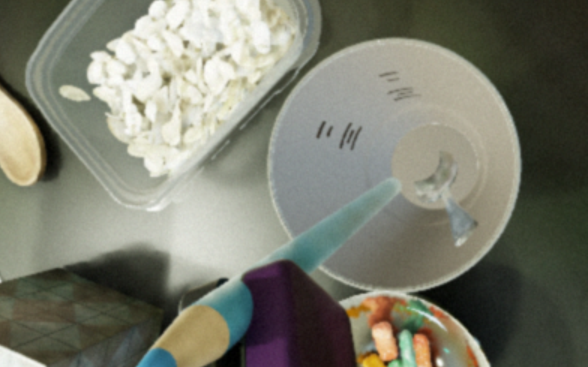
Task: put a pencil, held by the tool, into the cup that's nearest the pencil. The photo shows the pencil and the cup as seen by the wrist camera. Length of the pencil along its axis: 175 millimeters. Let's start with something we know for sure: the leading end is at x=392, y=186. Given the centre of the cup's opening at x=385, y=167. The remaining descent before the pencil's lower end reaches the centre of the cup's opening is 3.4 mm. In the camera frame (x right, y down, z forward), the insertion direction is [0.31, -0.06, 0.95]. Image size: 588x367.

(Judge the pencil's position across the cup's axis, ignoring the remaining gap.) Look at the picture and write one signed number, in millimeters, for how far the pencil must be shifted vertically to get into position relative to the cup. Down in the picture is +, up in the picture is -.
-7.0 mm
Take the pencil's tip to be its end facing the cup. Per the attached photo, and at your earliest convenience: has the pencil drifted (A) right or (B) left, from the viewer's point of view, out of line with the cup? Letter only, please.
A
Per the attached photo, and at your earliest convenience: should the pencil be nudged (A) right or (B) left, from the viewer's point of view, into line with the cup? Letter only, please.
B
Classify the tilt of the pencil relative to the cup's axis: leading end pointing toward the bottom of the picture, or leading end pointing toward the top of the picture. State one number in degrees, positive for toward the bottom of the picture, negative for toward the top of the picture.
-4
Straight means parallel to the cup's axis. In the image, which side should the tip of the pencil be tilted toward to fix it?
Right
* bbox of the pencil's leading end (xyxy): [383, 177, 401, 195]
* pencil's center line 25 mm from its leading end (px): x=382, y=194
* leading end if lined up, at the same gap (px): x=383, y=167
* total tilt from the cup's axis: 4°
